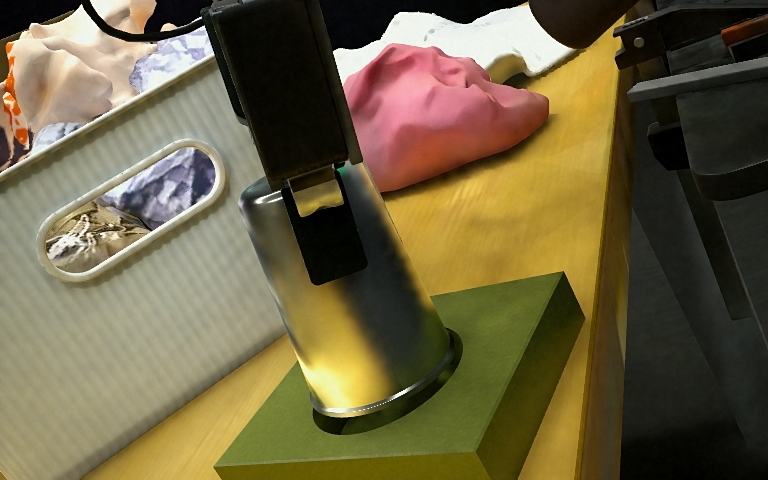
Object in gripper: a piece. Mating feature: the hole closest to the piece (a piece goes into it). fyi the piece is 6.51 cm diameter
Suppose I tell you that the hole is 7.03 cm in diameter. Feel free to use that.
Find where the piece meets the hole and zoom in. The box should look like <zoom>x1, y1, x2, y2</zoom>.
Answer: <zoom>300, 190, 590, 480</zoom>
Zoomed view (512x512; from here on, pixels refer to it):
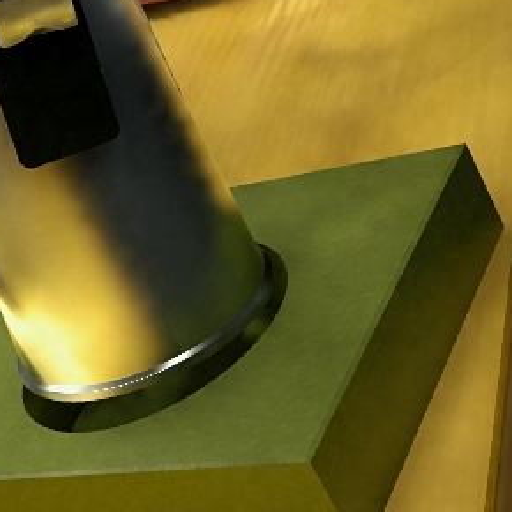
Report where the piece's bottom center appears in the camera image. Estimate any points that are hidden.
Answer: (146, 317)
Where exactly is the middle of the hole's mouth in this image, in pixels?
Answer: (152, 330)
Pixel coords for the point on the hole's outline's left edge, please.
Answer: (23, 406)
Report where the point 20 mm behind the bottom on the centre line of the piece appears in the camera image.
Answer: (114, 246)
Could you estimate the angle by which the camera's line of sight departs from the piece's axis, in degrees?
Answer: 65
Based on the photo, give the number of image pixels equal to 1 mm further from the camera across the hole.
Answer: 1.9
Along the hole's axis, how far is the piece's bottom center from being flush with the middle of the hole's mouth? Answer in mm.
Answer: 3.6 mm
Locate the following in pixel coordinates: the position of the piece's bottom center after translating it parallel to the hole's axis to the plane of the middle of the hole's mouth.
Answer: (153, 329)
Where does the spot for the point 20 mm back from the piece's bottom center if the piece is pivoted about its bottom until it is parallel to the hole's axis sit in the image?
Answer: (107, 250)
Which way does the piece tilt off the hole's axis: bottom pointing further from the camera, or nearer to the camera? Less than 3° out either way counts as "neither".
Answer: neither
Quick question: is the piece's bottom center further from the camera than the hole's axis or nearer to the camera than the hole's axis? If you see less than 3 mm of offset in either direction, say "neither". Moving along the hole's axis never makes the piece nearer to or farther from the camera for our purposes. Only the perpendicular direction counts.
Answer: neither
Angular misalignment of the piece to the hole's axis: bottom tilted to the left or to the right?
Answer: left
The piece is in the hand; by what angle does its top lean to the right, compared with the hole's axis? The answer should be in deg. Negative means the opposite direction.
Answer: 5
